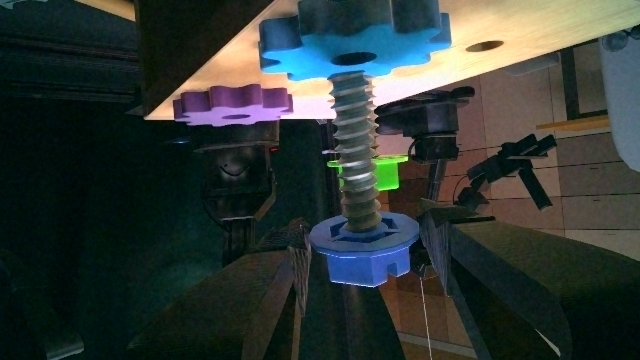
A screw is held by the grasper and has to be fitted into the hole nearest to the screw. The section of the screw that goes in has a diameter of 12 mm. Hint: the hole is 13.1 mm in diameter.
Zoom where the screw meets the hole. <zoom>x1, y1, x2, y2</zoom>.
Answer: <zoom>220, 0, 430, 210</zoom>
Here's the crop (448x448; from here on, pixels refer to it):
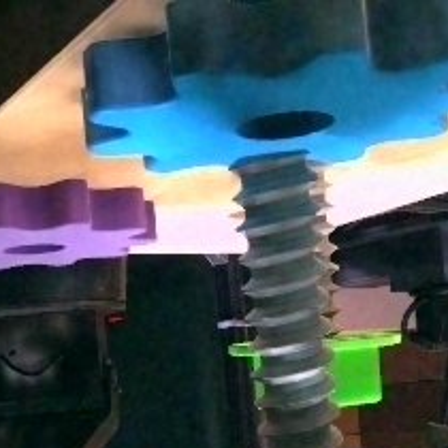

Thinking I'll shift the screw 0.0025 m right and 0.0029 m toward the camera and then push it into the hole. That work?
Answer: Not yet. That move goes the wrong way. Tilt the screw's rear end 14.3° toward the camera, pivoting on its leading end. Move the screw 0.0025 m right and 0.0029 m away from the camera. Then slide it straight in.

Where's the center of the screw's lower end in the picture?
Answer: (267, 153)

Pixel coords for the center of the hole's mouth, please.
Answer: (284, 126)

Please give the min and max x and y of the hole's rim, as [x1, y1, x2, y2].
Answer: [235, 111, 334, 140]

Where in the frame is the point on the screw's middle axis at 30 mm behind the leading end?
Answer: (290, 374)

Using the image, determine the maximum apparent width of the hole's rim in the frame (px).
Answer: 100 px

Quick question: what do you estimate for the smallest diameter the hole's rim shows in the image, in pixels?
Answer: 27 px

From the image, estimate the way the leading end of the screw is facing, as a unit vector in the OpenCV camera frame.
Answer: [-0.12, -0.96, -0.24]

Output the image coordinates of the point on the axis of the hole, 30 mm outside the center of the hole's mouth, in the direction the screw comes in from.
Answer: (306, 350)

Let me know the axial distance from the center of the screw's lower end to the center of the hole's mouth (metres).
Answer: 0.0039 m

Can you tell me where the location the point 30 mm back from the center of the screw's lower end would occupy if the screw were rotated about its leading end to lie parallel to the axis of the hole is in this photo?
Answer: (289, 381)

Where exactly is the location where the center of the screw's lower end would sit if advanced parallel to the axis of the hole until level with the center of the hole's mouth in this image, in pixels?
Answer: (265, 123)
